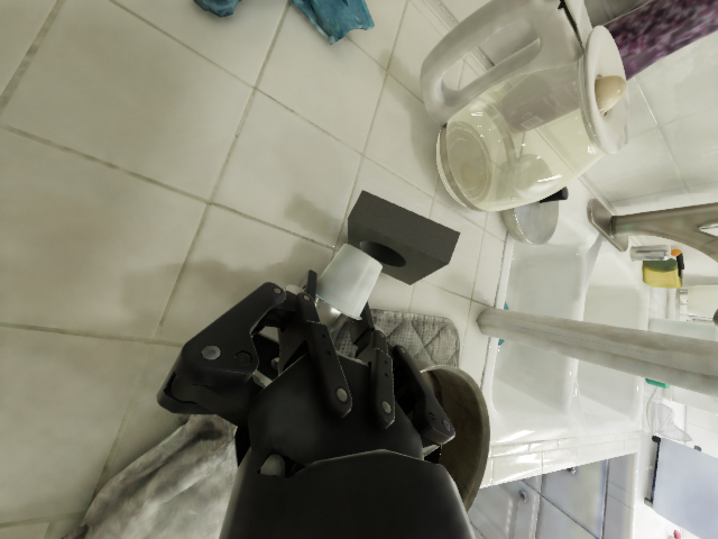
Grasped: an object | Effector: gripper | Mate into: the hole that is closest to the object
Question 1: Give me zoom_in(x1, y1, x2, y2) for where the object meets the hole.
zoom_in(300, 210, 430, 340)
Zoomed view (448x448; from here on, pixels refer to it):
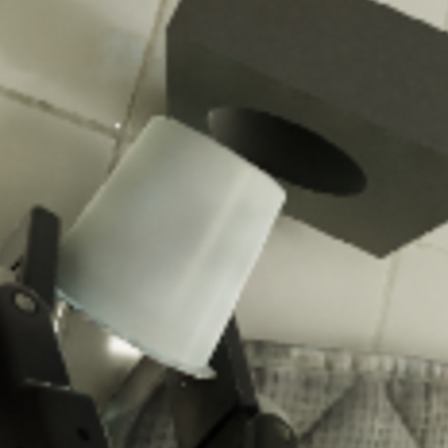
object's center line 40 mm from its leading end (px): (132, 301)
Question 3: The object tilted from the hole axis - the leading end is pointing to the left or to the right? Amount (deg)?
right, 6°
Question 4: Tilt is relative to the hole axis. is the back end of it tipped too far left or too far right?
left
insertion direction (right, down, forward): [0.42, -0.88, 0.22]
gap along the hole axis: 7.2 mm
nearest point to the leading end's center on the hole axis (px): (273, 180)
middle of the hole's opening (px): (285, 153)
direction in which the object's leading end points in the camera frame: [0.51, -0.86, 0.04]
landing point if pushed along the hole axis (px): (233, 128)
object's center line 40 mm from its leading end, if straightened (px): (146, 310)
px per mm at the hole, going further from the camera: 1.4
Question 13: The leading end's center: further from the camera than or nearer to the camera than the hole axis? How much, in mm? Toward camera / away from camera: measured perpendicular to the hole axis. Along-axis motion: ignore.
Hard to tell from this view: somewhere between 8.0 mm nearer and 4.0 mm further. A closer look or another angle would help.
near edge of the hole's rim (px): (302, 126)
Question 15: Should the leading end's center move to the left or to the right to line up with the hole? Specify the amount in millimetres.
right, 13.6 mm
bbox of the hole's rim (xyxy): [207, 106, 366, 195]
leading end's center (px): (221, 154)
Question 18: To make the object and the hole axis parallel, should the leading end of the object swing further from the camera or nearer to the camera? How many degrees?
further, 11°
